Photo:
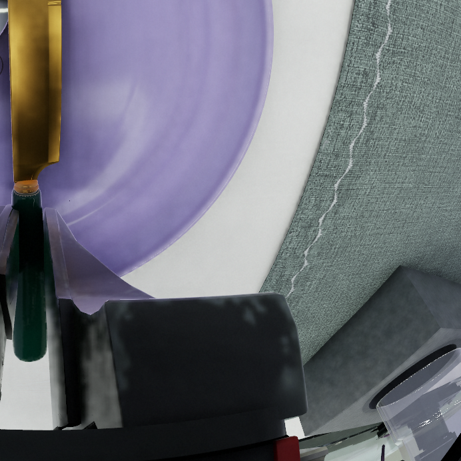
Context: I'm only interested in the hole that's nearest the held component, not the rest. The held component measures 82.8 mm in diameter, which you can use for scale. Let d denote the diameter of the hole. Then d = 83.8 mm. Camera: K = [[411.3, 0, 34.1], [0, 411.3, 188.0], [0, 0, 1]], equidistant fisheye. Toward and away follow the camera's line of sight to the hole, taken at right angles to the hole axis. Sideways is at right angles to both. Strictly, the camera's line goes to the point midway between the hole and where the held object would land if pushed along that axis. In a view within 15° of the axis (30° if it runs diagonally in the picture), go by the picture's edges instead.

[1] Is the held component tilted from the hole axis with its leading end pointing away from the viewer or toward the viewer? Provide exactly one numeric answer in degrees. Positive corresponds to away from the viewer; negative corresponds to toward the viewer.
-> -3
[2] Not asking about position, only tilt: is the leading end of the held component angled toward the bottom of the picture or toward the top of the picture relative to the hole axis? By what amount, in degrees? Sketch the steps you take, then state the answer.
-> Leading end at (420, 379)
30 mm back along its center line: (434, 412)
If it were straight, that would be at (435, 411)
The difference has a component of 1.4 px toward the bottom of the picture
At about 1.32 px/mm, that's 1.4 / 1.32 = 1.1 mm
Its back end leans asin(1.1 / 30) = 2° that way, so its leading end points toward the top of the picture
Answer: 2 deg up
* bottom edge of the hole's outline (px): (369, 408)
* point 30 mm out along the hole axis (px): (428, 411)
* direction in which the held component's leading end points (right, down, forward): [0.01, -0.62, 0.78]
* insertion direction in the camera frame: [0.03, -0.58, 0.82]
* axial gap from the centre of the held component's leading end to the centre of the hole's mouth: 3.4 mm
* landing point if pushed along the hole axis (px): (418, 376)
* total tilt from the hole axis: 3 deg
